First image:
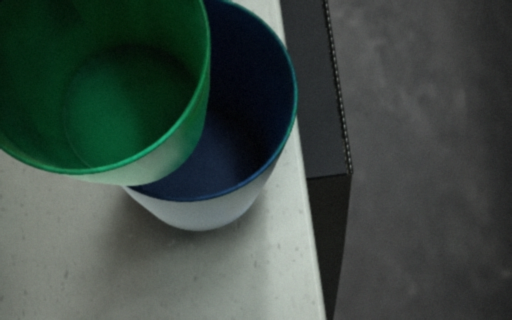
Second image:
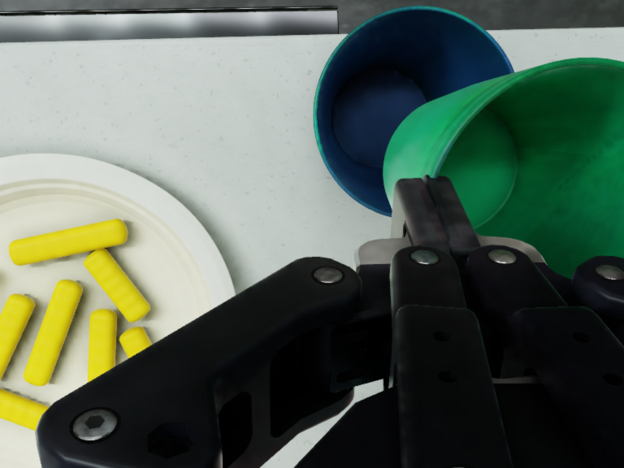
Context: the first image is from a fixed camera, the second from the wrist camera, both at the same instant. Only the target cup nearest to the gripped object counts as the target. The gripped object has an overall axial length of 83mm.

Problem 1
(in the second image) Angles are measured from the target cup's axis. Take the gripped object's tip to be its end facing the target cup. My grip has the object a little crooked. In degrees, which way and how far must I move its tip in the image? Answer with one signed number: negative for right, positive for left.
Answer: -5°

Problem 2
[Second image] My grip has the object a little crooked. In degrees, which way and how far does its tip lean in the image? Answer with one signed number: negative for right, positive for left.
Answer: 5°

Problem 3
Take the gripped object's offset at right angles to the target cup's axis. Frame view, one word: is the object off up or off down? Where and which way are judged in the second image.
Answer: down

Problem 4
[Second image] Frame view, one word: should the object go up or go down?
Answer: up

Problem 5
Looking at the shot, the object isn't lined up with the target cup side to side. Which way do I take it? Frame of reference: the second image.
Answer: Left

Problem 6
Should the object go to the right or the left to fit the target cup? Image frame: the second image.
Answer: It should go to the left.

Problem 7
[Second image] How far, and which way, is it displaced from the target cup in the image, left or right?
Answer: 9.5 mm right

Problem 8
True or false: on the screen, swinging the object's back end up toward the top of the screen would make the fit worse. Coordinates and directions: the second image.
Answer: False

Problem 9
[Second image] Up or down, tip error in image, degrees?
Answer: Up 6°

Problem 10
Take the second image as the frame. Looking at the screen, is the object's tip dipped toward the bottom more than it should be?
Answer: No
